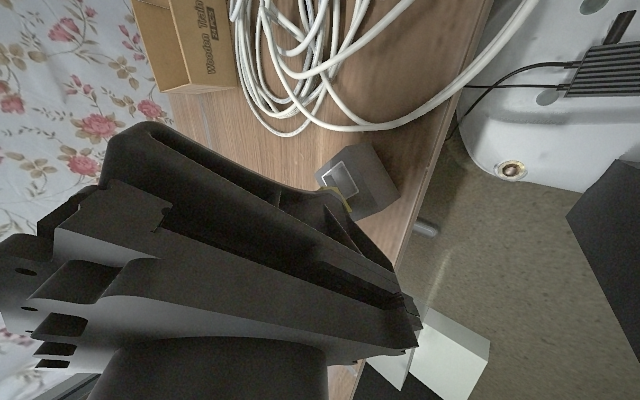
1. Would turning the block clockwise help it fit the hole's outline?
Yes.
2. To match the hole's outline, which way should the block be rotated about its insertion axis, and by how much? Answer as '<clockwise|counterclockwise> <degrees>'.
clockwise 9.3
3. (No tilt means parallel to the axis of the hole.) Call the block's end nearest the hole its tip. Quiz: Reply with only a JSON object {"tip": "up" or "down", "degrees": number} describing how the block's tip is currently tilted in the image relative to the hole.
{"tip": "down", "degrees": 10.6}
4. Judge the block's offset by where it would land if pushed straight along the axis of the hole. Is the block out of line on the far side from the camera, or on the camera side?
On the far side from the camera, 9.5 mm.
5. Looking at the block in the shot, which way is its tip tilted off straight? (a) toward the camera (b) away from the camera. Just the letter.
b
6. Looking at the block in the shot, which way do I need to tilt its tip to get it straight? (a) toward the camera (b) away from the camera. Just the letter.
a
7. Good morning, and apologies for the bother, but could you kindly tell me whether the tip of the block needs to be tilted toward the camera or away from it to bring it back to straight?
Toward
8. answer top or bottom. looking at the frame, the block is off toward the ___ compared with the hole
bottom
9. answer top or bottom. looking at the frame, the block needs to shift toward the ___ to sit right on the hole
top
